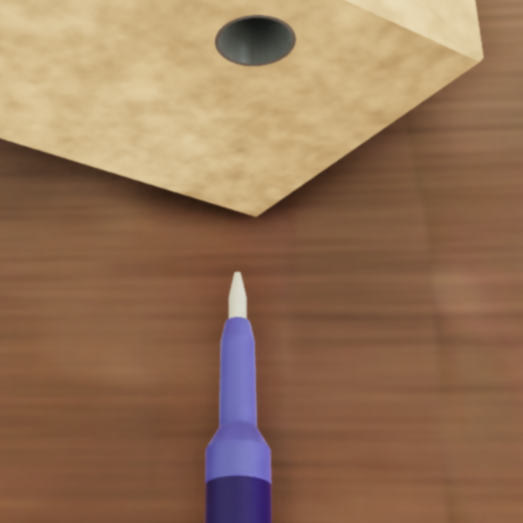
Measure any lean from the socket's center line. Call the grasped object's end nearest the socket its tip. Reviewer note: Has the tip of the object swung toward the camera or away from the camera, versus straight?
The tip has swung 6° away from the camera.
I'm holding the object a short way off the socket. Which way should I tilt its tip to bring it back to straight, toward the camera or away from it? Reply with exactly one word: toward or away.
toward
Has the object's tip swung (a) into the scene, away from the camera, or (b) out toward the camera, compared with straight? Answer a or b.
a
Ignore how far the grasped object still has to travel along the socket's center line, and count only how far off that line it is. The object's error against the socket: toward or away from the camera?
Away
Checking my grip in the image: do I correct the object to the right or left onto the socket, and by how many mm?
Right, 2.1 mm
